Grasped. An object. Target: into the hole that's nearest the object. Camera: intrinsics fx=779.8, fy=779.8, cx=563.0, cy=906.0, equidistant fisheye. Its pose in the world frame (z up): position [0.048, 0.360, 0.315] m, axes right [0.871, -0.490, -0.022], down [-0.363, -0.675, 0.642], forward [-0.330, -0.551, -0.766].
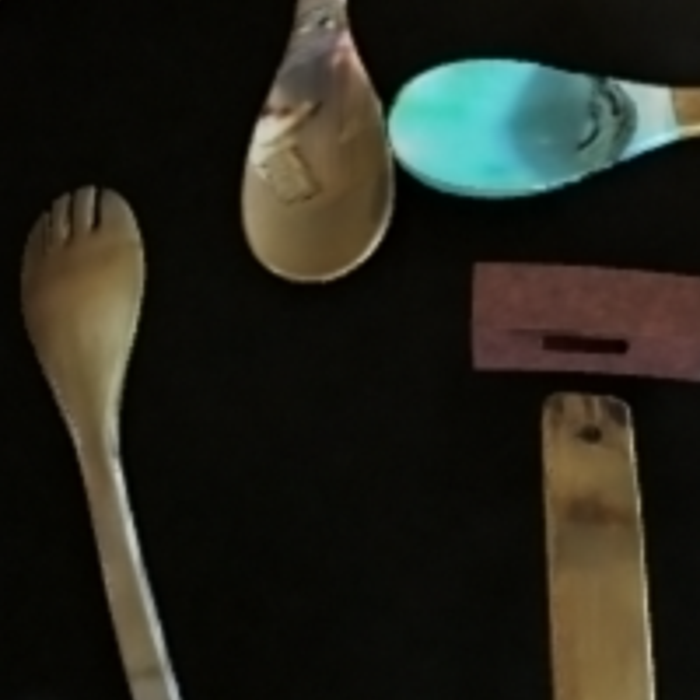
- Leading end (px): (586, 399)
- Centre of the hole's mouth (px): (585, 345)
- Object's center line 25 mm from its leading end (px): (589, 460)
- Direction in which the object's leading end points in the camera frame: [-0.02, -0.99, 0.15]
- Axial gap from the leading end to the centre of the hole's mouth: 21 mm
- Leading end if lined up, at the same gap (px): (586, 399)
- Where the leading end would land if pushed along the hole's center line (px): (584, 345)
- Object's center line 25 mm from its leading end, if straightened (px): (588, 471)
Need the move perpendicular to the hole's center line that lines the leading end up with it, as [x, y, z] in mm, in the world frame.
[0.2, 0.0, 0.2]
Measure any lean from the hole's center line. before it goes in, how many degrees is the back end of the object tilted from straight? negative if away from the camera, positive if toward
+14°
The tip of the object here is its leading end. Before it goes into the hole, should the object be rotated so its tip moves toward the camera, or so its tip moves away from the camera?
It should be rotated so its tip moves toward the camera.
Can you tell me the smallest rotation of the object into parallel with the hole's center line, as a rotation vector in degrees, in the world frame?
[12, -7, -1]
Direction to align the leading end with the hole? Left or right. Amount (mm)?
0 mm
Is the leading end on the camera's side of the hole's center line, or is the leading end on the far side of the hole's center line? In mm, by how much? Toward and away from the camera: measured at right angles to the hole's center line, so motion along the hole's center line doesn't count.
0 mm
